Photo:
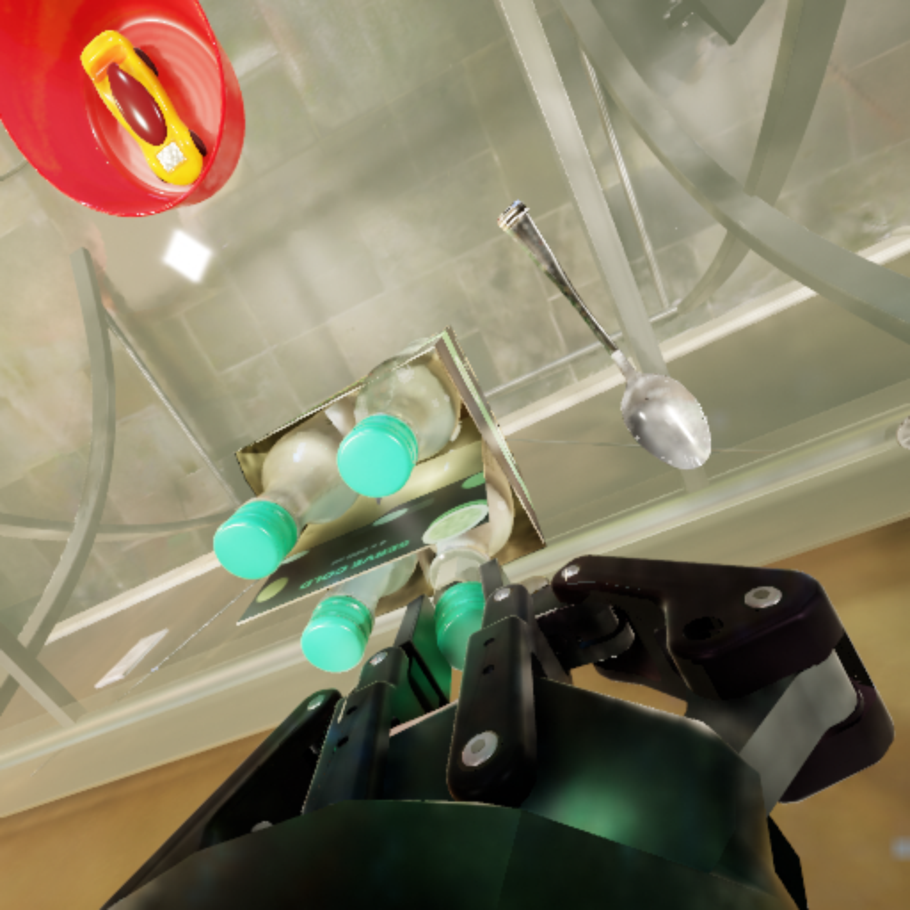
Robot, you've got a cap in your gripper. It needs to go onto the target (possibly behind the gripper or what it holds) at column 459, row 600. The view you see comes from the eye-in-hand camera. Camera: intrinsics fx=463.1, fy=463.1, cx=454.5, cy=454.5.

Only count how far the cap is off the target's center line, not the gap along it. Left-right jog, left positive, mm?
4 mm
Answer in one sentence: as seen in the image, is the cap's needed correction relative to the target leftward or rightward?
Its needed correction is leftward.
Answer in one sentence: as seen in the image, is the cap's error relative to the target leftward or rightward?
Its error is rightward.
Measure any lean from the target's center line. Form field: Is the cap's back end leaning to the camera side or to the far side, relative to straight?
The back end leans 4° to the camera side.
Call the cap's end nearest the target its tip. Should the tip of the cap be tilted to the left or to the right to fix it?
The tip should be tilted to the right.
